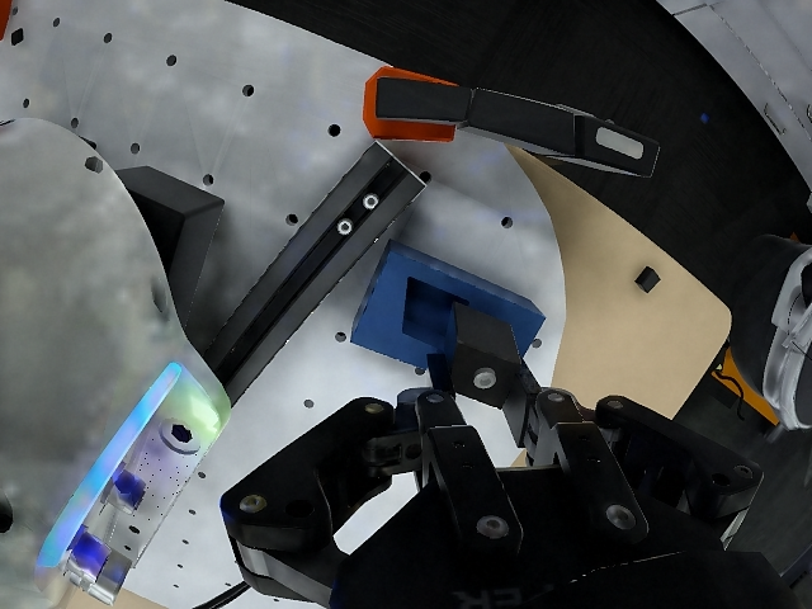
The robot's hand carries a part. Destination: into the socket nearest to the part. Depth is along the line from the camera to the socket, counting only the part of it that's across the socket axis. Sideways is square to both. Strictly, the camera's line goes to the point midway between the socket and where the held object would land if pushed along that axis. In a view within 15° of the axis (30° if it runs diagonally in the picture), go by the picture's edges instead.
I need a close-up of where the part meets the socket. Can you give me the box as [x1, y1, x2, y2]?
[370, 220, 600, 450]
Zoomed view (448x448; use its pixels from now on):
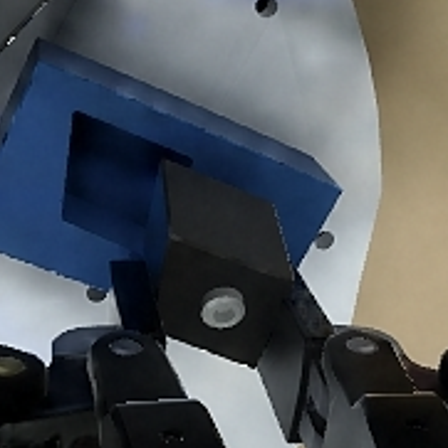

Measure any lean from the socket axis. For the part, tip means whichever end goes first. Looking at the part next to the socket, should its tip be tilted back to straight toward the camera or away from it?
Its tip should be tilted back away from the camera.

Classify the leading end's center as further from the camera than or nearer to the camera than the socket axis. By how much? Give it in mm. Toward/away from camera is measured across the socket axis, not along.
13 mm further

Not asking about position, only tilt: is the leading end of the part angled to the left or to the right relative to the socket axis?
Right

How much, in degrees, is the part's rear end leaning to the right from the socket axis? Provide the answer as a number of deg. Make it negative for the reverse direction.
-10
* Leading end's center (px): x=203, y=226
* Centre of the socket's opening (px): x=123, y=191
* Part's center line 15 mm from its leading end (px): x=211, y=274
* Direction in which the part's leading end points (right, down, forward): [0.03, -0.56, 0.83]
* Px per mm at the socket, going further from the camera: 4.4
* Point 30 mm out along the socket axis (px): x=143, y=258
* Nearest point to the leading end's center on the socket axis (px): x=125, y=199
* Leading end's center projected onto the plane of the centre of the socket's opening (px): x=199, y=218
